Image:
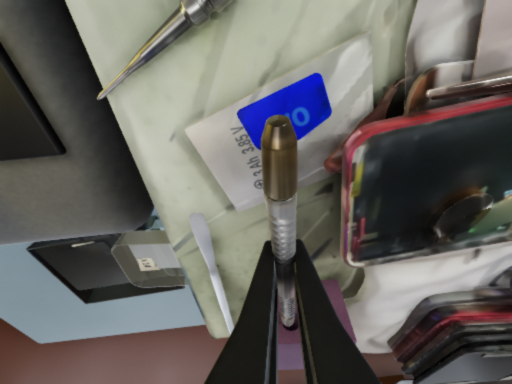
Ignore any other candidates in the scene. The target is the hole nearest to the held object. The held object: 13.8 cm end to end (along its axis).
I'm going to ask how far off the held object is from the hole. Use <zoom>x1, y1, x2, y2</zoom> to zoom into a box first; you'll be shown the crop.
<zoom>240, 260, 340, 360</zoom>
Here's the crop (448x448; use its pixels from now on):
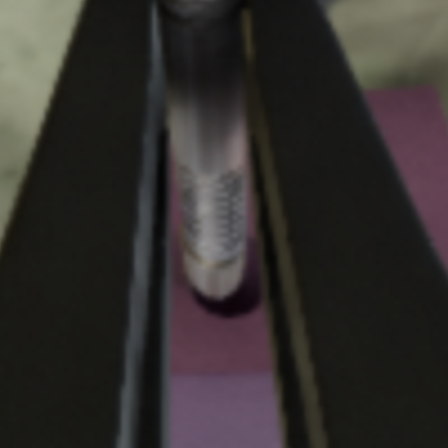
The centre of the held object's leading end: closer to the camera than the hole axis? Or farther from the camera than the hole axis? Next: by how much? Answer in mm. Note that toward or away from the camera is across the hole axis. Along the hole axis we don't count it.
1.7 mm closer
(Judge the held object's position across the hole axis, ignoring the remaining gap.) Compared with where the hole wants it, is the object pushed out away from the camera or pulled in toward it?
Pulled in
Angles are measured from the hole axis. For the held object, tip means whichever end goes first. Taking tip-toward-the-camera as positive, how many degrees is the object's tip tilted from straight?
-11 degrees
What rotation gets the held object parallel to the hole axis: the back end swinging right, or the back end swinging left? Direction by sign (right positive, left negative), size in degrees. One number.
-1
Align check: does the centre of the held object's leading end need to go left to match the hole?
no
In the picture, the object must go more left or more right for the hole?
More right
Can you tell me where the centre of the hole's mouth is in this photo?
(227, 271)
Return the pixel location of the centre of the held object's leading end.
(215, 275)
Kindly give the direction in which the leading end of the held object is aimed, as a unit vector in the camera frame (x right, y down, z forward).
[0.12, 0.67, 0.73]
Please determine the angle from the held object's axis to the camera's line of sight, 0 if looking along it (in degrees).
13
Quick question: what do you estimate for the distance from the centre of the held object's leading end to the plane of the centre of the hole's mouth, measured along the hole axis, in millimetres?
2.9
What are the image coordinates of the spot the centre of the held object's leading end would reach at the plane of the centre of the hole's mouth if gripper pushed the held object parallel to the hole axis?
(216, 285)
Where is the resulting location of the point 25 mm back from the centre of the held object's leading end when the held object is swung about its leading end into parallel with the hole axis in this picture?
(205, 179)
